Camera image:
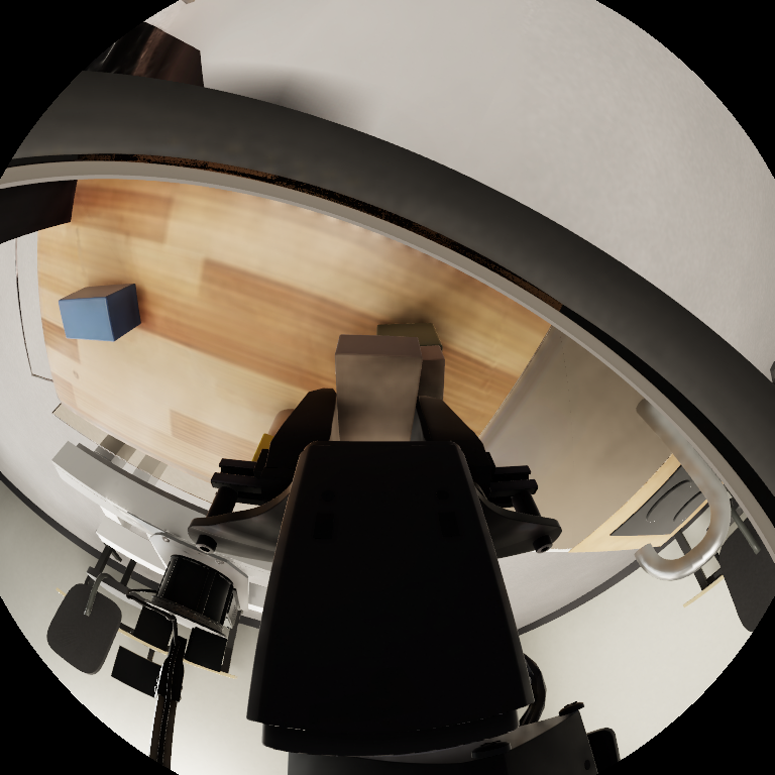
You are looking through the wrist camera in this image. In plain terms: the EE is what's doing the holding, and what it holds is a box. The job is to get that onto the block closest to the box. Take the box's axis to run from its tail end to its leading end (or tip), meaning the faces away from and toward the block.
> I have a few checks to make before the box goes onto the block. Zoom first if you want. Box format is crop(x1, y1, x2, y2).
crop(250, 230, 500, 480)
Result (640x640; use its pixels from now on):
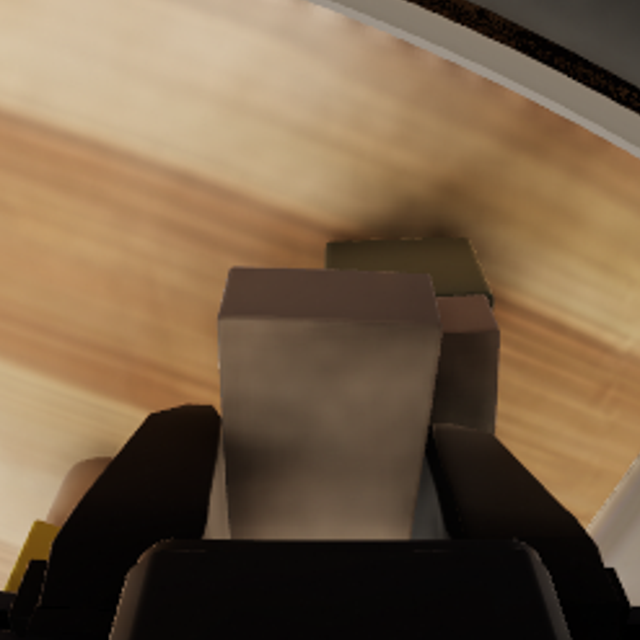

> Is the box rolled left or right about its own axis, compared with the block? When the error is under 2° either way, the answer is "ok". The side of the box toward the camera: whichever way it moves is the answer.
Right

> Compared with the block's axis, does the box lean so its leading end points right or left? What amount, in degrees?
Left, 1°

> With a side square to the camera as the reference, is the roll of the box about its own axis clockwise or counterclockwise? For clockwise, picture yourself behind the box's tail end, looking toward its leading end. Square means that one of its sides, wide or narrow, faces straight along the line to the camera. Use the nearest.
Clockwise

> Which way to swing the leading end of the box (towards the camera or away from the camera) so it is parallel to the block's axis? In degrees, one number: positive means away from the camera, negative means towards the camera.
5

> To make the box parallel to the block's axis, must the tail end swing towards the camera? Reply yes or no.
Yes
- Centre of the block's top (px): (410,414)
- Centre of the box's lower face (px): (322,433)
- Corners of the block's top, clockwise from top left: (313,338), (503,329), (494,481), (327,490)
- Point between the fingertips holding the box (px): (321,468)
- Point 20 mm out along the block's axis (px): (421,489)
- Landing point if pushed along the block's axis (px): (322,421)
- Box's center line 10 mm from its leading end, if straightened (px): (321,470)
